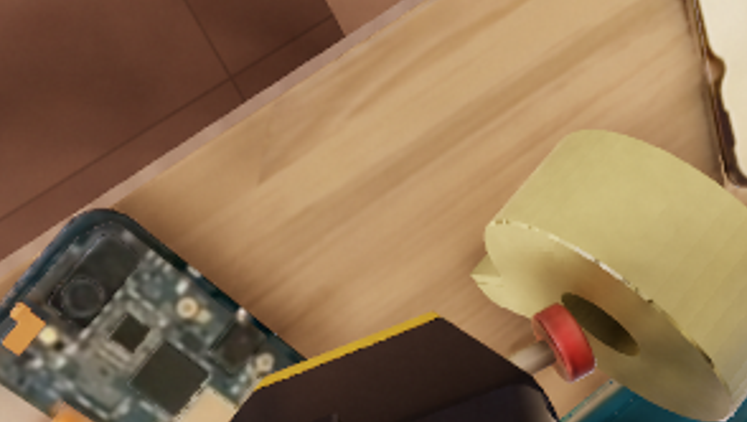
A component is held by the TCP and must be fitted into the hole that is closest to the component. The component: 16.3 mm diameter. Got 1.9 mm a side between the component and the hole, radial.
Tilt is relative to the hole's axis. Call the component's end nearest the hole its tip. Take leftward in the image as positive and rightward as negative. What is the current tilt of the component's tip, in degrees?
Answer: -21.6°
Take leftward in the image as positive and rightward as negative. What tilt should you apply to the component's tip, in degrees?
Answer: 21.6°
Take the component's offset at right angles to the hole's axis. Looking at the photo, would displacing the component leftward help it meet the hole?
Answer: No
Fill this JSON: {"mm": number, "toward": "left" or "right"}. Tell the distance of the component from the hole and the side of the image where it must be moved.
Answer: {"mm": 2, "toward": "right"}
